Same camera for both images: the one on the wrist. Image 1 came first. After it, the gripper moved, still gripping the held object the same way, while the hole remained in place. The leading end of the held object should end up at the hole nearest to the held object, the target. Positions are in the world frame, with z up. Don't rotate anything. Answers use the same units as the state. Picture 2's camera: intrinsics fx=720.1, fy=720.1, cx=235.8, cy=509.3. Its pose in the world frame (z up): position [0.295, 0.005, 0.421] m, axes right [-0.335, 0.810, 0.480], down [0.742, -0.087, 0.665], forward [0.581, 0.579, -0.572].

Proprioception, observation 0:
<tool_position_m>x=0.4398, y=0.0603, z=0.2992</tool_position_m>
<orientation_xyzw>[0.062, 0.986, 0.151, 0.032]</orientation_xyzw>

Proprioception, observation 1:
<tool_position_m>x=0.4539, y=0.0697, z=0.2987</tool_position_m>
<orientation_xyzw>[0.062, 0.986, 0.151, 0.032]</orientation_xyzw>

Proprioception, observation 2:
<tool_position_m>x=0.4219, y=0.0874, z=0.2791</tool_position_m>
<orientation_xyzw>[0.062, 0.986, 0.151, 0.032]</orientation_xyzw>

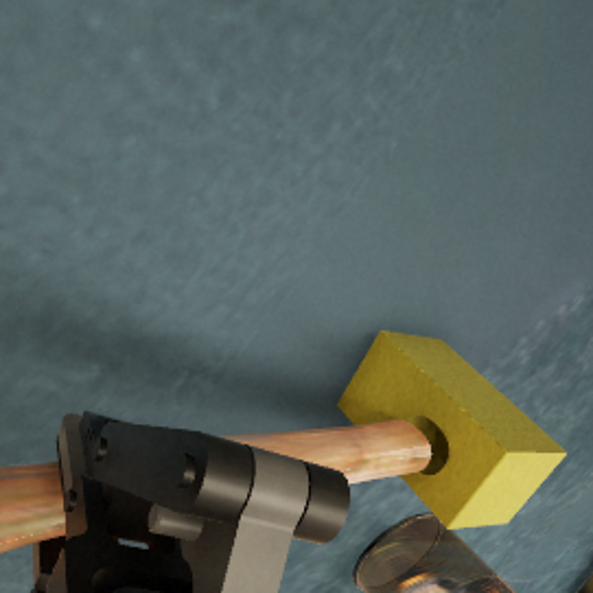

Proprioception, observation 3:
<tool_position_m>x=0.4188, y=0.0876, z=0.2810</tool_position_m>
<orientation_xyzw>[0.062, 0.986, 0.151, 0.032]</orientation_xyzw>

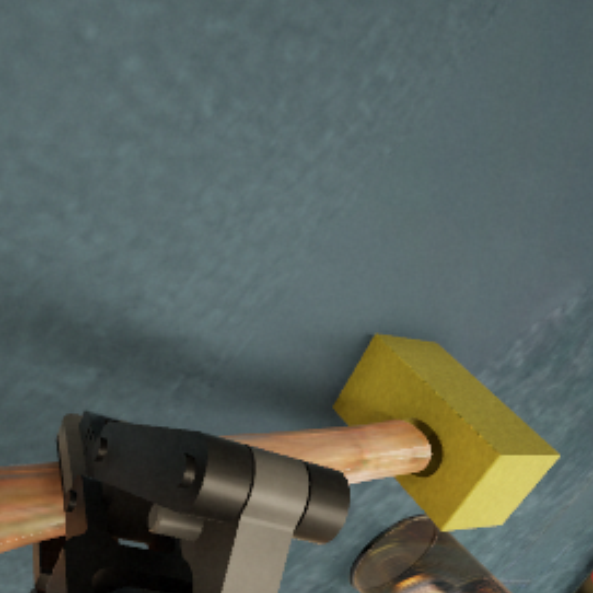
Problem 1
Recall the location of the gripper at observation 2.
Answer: x=0.4219, y=0.0874, z=0.2791
